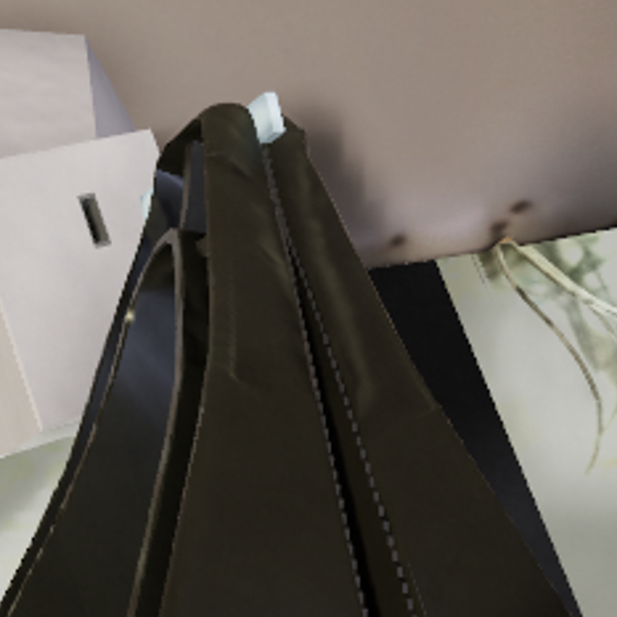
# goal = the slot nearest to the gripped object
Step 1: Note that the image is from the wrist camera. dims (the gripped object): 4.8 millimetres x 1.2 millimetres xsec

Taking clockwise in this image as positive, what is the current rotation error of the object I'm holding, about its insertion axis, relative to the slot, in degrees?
+11°

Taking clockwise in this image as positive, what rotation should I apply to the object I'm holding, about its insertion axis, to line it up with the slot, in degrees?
-11°

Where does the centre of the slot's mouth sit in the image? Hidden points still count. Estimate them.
[94, 220]

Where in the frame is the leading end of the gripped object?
[147, 216]

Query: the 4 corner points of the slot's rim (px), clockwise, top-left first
[79, 200], [94, 197], [109, 240], [94, 243]

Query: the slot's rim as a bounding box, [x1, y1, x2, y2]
[79, 197, 109, 243]

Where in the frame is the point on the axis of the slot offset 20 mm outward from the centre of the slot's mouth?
[163, 156]

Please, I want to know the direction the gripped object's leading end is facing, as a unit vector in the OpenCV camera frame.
[-0.40, 0.33, 0.85]

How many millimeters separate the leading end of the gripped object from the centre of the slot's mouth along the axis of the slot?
2.7 mm

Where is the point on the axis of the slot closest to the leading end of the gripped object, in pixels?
[102, 212]

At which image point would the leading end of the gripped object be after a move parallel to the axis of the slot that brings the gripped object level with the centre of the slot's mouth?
[138, 223]

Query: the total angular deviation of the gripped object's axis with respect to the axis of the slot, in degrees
0
